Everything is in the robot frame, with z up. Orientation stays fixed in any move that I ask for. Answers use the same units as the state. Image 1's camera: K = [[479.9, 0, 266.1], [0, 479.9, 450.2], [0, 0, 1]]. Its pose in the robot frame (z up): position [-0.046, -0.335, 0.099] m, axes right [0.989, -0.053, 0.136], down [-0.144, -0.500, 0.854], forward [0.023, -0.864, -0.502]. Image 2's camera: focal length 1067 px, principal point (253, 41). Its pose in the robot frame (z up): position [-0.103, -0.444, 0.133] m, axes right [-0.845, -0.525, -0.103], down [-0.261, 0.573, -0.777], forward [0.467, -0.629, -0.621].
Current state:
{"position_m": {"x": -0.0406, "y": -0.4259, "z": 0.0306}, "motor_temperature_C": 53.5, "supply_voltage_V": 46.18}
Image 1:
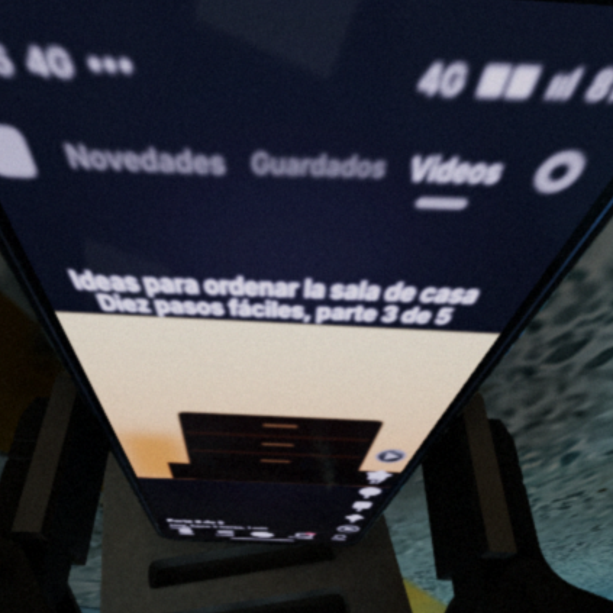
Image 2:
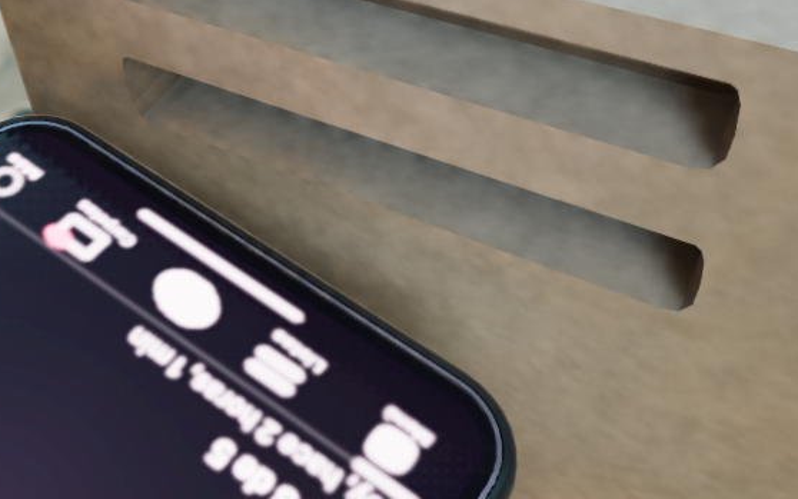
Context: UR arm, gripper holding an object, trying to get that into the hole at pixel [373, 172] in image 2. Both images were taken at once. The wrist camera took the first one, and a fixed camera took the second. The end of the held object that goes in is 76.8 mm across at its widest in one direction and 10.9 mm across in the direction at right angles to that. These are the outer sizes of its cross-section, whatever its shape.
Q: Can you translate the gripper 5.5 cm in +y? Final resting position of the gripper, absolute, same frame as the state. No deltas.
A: {"x": -0.0406, "y": -0.3709, "z": 0.0306}
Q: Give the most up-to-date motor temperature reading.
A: 53.5 C
